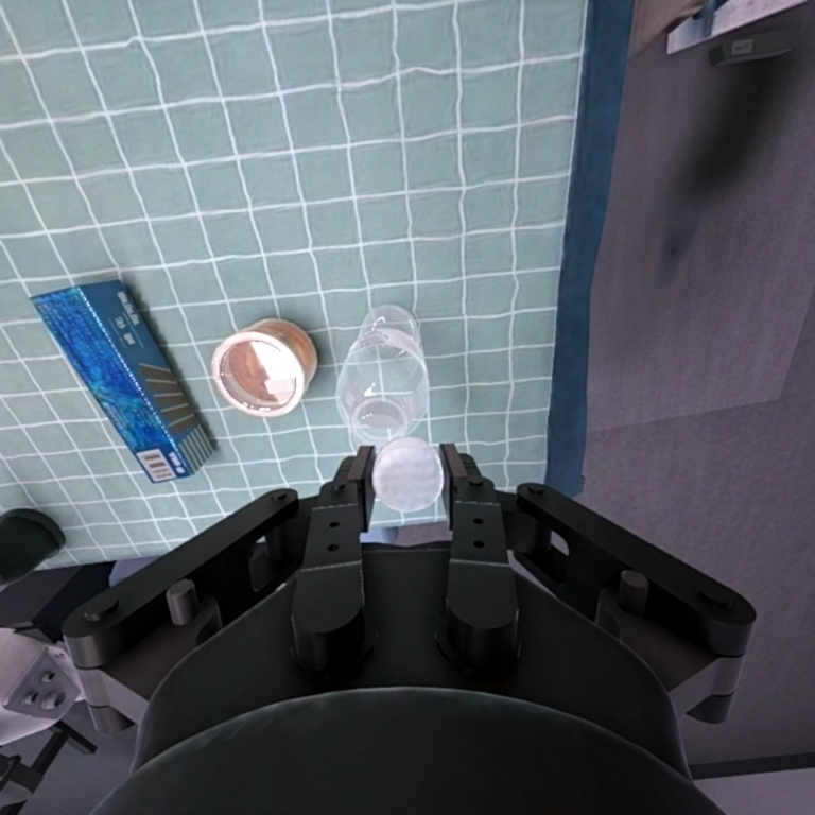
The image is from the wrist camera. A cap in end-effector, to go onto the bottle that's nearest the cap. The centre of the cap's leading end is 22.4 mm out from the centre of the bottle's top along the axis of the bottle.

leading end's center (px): (407, 468)
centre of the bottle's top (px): (378, 436)
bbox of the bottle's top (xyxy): [352, 413, 404, 457]
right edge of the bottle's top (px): (404, 437)
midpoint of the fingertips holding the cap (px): (408, 469)
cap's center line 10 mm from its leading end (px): (407, 477)
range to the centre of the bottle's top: 17.8 cm
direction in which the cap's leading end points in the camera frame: [-0.01, -0.23, 0.97]
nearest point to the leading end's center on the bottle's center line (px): (375, 462)
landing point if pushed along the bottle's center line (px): (406, 441)
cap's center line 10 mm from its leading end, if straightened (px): (408, 482)

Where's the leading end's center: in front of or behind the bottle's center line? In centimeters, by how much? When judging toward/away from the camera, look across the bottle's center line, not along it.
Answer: 0.27 cm behind

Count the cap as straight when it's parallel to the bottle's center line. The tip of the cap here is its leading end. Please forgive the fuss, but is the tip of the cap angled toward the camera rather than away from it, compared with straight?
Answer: No

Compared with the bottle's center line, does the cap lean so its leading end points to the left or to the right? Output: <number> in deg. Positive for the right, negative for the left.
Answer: 1

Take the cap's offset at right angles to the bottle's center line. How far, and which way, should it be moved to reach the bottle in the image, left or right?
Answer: 14.7 mm left

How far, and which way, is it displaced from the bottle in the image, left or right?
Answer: 14.7 mm right
